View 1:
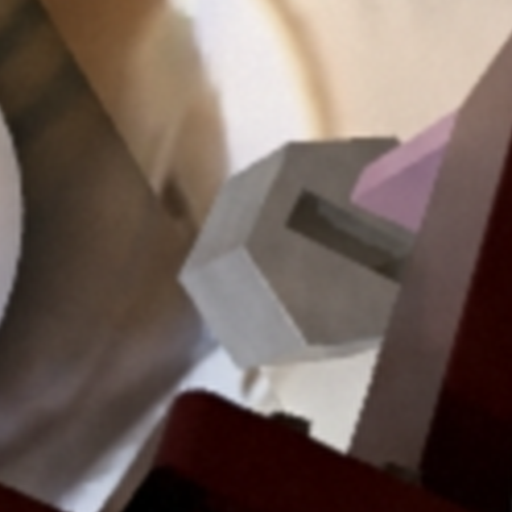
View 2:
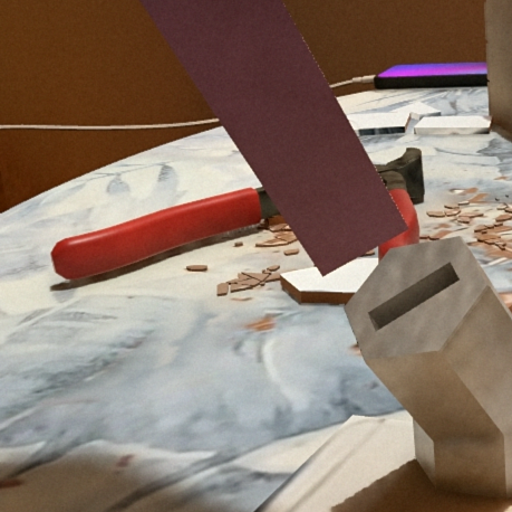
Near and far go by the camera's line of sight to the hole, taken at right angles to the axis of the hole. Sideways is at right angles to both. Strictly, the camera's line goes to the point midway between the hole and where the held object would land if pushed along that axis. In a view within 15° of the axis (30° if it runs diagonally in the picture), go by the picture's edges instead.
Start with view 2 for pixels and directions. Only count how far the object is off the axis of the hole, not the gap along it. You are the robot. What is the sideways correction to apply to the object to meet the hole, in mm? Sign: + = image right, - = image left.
+2.0 mm
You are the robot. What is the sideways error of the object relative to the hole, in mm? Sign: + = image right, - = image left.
-2.0 mm
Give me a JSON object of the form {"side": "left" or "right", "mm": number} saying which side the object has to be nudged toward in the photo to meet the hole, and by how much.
{"side": "right", "mm": 2.0}
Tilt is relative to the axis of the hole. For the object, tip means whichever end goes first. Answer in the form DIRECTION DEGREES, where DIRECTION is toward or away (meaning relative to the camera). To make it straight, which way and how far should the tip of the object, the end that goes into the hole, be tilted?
away 2
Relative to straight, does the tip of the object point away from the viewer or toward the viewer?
toward
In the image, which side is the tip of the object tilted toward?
Left
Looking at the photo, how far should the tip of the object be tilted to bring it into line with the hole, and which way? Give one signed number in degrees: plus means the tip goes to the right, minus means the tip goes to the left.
5°
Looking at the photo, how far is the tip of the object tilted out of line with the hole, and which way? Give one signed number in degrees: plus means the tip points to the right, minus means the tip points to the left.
-5°
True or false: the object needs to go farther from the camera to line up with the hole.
True
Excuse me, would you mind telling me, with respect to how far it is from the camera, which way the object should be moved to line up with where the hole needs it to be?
Farther from the camera
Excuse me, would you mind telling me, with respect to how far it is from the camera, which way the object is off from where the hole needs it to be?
Too near the camera
